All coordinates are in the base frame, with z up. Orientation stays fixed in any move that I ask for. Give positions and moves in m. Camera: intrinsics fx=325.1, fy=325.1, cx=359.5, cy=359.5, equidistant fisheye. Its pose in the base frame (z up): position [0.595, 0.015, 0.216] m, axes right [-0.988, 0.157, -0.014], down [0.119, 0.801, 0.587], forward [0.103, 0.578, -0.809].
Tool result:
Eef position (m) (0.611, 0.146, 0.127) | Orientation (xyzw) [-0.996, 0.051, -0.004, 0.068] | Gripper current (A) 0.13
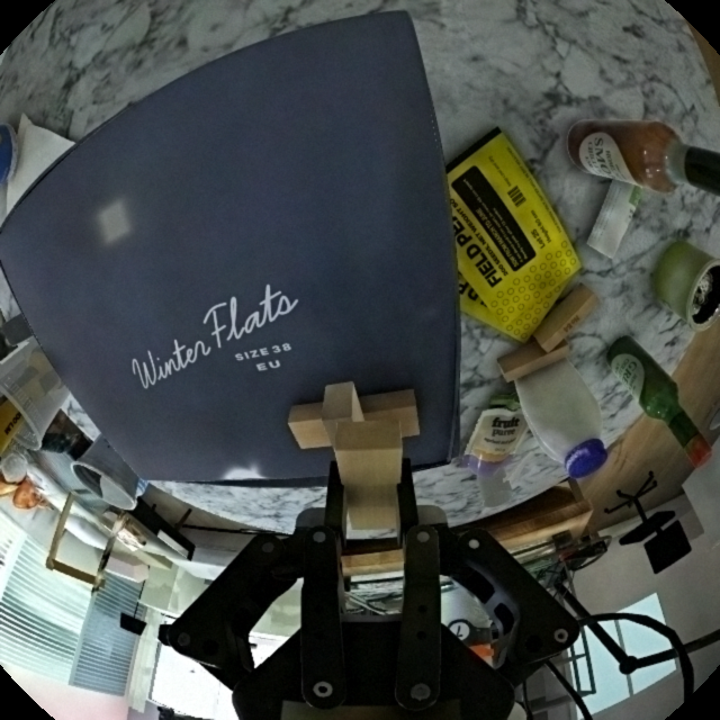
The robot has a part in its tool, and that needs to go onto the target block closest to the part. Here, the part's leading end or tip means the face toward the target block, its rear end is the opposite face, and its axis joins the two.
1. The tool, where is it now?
(0.611, 0.146, 0.127)

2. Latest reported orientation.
[-0.996, 0.051, -0.004, 0.068]

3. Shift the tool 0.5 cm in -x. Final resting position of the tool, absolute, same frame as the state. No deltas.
(0.606, 0.146, 0.127)
